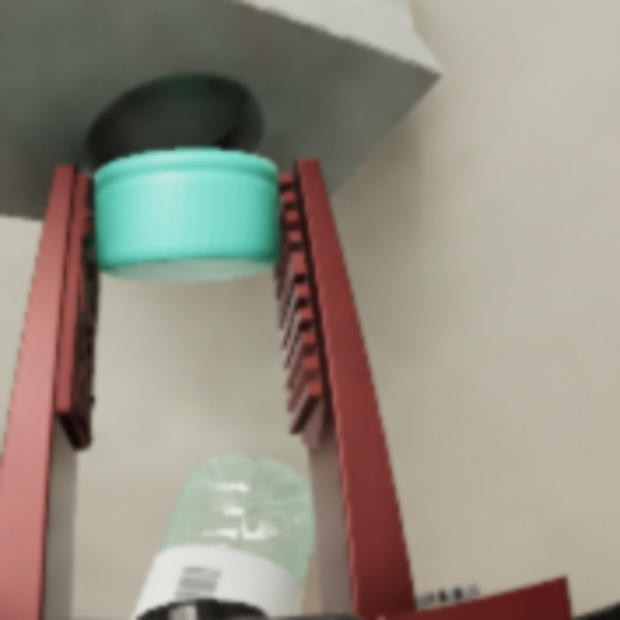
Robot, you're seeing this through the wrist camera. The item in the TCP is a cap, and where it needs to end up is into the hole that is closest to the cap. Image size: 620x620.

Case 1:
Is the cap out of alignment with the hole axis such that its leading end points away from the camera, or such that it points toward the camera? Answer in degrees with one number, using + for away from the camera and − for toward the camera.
-21
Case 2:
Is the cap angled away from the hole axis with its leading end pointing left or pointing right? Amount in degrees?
Right, 14°
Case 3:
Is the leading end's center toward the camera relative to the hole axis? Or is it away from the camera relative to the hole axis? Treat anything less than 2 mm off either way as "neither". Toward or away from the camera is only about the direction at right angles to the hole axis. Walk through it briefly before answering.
Leading end at x=186, y=178, hole at x=175, y=143
Gap along the axis ≈ 9.1 mm
Pushed straight in, it lands at x=175, y=141
Its miss has a component of 1.8 px toward the camera
Scale that way ≈ 3.4 px/mm
Offset = 1.8 / 3.4 = 0.5 mm
So: neither
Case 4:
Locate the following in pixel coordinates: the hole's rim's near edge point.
x=156, y=79
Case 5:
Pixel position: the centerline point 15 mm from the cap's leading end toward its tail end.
x=189, y=259
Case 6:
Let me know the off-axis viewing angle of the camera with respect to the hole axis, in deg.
50°
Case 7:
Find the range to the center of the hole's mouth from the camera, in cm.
12.5 cm
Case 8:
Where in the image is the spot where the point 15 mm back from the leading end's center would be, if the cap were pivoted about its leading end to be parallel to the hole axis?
x=206, y=245
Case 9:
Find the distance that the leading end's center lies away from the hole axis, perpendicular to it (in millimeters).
0.5 mm
